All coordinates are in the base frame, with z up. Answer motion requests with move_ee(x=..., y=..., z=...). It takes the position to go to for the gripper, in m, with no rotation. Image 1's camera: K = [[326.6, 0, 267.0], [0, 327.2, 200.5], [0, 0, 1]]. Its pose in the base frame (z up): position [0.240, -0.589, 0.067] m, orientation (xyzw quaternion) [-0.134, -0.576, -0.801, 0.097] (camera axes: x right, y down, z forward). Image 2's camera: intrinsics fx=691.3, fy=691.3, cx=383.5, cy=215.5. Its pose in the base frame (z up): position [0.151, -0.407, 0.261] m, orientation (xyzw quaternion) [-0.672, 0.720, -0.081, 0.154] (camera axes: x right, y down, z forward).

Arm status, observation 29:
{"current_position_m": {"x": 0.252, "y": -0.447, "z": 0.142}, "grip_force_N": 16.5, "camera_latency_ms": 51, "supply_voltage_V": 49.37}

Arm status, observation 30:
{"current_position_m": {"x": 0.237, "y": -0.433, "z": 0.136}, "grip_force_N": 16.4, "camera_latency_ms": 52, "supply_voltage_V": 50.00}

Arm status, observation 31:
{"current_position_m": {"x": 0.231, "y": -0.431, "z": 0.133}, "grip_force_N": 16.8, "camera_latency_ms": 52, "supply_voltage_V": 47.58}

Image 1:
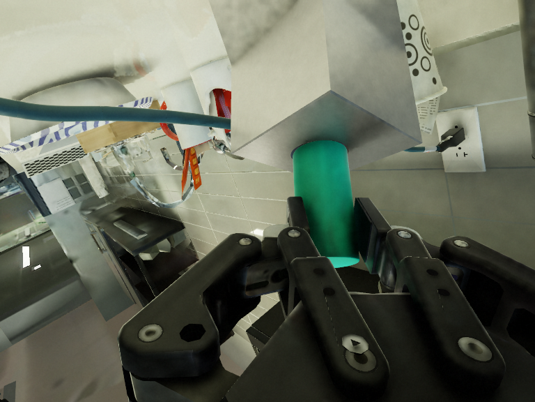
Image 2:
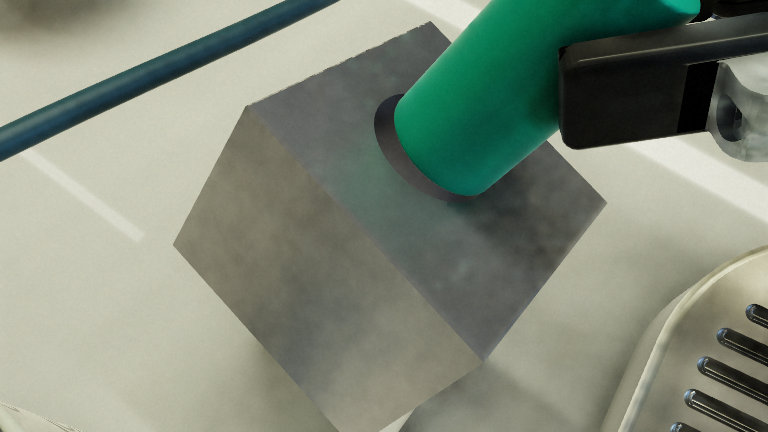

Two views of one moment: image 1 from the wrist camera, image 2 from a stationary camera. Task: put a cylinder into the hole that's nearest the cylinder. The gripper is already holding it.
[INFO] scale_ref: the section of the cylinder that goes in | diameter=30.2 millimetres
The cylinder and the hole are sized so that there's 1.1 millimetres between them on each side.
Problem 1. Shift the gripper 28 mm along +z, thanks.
move_ee(x=0.231, y=-0.431, z=0.161)
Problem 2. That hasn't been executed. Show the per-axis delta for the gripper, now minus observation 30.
{"x": -0.006, "y": 0.002, "z": -0.003}
